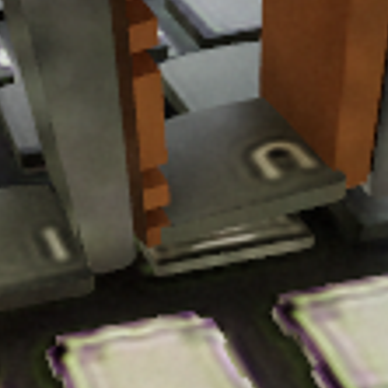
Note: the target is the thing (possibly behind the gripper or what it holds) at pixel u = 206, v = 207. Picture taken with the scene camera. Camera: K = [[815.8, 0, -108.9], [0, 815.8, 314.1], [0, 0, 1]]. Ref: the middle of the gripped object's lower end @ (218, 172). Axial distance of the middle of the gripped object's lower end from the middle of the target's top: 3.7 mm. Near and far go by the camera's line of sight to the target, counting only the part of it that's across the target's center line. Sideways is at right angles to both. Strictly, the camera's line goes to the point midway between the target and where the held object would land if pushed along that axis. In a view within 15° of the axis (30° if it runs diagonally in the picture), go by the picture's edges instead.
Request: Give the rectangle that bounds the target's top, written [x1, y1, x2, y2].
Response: [110, 154, 315, 266]
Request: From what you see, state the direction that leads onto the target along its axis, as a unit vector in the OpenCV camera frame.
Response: [0.15, 0.71, 0.68]
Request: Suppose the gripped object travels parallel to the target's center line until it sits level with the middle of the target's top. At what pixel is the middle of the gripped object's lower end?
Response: (213, 206)
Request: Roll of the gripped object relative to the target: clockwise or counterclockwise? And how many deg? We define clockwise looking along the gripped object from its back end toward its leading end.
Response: Clockwise, 2°
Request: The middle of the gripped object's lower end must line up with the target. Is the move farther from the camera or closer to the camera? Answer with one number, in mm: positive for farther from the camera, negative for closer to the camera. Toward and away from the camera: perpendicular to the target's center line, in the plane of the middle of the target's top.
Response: -0.2
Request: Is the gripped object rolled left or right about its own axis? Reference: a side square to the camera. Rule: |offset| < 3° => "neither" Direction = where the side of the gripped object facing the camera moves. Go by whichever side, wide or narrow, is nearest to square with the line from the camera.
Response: Right
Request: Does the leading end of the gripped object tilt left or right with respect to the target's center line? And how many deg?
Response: Right, 7°
